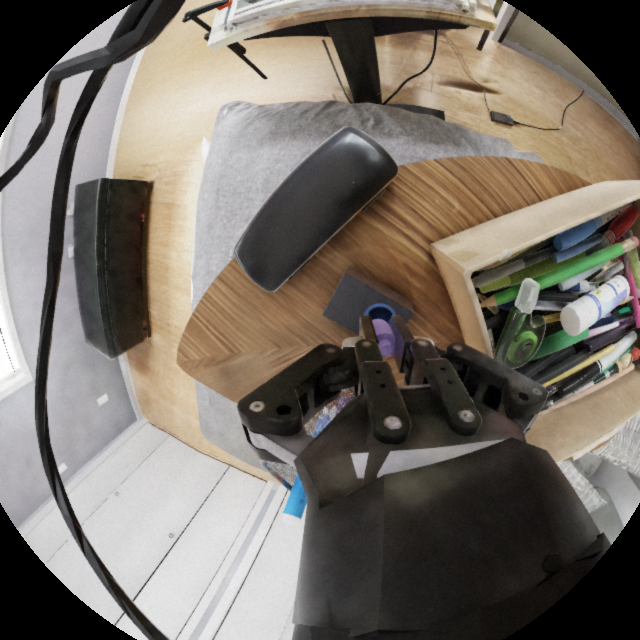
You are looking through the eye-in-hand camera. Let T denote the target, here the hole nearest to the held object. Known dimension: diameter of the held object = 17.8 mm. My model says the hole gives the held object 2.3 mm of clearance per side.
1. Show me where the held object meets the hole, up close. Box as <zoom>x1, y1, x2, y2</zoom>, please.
<zoom>340, 280, 440, 380</zoom>
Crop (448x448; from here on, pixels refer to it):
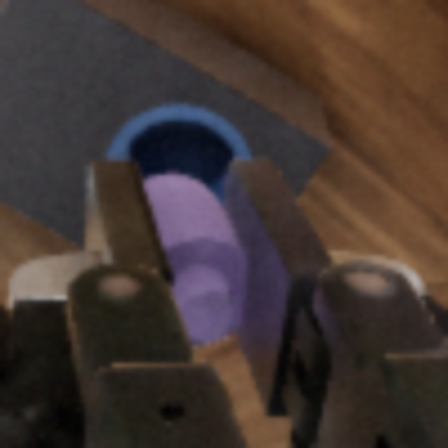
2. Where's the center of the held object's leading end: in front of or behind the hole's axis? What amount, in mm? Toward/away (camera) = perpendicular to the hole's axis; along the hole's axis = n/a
3.1 mm in front
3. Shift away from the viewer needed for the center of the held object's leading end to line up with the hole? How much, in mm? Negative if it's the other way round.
+3.1
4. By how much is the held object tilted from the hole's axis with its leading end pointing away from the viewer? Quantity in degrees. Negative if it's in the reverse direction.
+2
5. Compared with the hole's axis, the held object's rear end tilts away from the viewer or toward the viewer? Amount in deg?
2° toward
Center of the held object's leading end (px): (168, 221)
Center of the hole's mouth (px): (179, 177)
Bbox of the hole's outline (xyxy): [118, 119, 239, 232]
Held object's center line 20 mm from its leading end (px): (189, 275)
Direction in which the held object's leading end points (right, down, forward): [0.06, -0.36, 0.93]
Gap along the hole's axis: 26.8 mm
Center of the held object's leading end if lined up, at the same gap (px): (172, 239)
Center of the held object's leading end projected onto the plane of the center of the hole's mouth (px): (175, 160)
